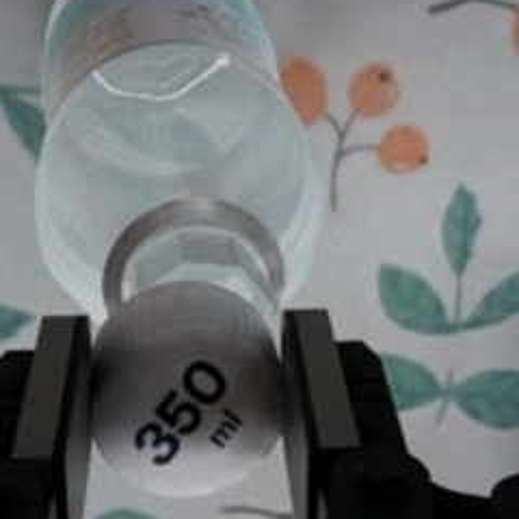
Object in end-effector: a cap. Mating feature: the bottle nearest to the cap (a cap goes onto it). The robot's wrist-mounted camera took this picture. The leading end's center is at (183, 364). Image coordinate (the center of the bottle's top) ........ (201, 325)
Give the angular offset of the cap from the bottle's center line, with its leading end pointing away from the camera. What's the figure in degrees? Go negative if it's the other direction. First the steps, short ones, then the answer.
If it were straight, the cap would be seen about 33° from end-on
It's seen about 30° from end-on
Its back end leans 33 - 30 = 3° closer to the camera, so its leading end points farther from the camera
Answer: 3
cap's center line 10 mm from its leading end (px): (187, 398)
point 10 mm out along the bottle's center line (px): (206, 358)
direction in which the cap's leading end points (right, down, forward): [-0.14, -0.29, 0.95]
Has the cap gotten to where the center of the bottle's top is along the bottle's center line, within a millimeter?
no
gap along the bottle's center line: 10.2 mm
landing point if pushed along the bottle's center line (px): (178, 331)
